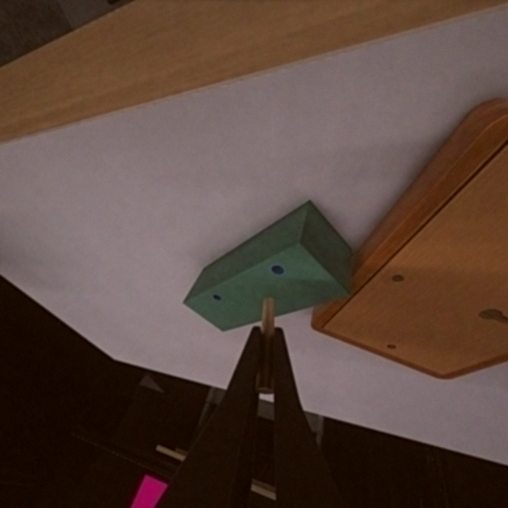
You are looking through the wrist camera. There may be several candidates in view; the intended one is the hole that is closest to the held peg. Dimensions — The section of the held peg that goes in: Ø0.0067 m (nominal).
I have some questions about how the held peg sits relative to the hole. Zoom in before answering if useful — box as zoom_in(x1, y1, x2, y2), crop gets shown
zoom_in(180, 210, 330, 360)
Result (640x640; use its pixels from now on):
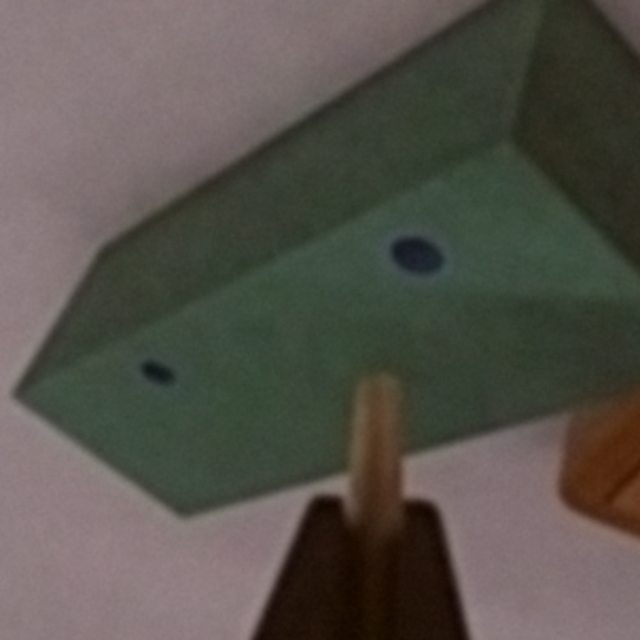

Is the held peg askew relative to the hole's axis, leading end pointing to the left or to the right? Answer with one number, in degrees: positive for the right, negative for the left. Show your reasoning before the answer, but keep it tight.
Leading end at [379, 385]
20 mm back along its center line: [373, 550]
If it were straight, that would be at [332, 541]
The difference has a component of 42.4 px to the right
At about 9.79 px/mm, that's 42.4 / 9.79 = 4.3 mm
Its rear end leans asin(4.3 / 20) = 12° that way, so its leading end points to the left
Answer: -12

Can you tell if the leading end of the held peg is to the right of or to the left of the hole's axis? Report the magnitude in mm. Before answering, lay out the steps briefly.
Leading end at [379, 385], hole at [417, 256]
Gap along the axis ≈ 20.9 mm
Pushed straight in, it lands at [418, 257]
Its miss has a component of 2.1 px to the right
Scale that way ≈ 7.7 px/mm
Offset = 2.1 / 7.7 = 0.3 mm
Answer: right, 0.3 mm
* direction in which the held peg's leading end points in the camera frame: [0.08, -0.71, 0.70]
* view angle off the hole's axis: 49°
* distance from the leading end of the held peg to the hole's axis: 0.3 mm
